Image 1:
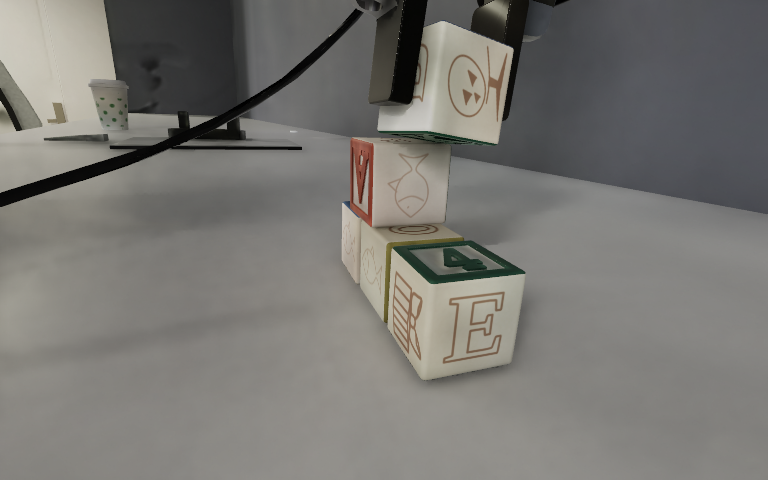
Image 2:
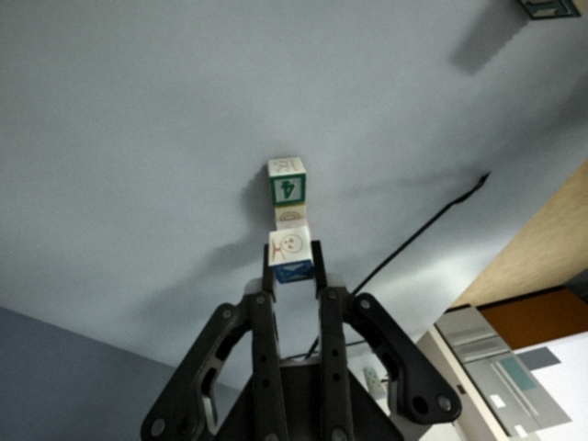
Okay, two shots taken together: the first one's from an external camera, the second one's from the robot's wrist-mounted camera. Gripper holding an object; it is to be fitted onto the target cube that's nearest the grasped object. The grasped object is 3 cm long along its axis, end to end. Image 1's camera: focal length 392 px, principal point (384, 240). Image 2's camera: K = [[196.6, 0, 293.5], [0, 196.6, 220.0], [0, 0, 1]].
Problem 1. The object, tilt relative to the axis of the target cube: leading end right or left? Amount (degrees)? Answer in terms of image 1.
4° left

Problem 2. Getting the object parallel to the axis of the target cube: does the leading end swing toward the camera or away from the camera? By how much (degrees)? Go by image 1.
7° away

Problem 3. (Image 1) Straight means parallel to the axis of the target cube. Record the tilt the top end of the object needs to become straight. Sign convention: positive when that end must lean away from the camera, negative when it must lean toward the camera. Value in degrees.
-7°

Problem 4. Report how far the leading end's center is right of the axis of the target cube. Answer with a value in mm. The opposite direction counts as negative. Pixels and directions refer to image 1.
3.5

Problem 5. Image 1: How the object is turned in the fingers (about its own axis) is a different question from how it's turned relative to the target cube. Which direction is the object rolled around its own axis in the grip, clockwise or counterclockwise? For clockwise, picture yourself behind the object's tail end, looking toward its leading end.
Counterclockwise

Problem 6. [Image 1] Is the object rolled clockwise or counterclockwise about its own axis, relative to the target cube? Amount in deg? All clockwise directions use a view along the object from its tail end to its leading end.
12° counterclockwise

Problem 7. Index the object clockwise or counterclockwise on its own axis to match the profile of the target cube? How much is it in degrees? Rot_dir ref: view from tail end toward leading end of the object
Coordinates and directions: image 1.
12° clockwise
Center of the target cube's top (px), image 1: (418, 233)
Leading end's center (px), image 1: (435, 139)
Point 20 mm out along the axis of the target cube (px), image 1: (422, 177)
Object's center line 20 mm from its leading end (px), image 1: (444, 76)
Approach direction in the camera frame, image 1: [-0.04, 0.95, 0.31]
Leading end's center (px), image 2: (291, 239)
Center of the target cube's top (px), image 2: (290, 213)
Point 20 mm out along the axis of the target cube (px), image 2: (294, 227)
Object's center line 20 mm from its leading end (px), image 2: (293, 260)
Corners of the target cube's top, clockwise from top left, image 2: (273, 208), (305, 204), (305, 217), (275, 221)
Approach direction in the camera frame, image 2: [-0.17, -0.66, 0.73]
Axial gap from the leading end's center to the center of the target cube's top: 32.6 mm
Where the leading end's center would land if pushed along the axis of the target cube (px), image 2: (286, 214)
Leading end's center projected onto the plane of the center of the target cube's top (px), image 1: (428, 232)

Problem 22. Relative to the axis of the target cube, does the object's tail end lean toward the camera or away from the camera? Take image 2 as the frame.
Away
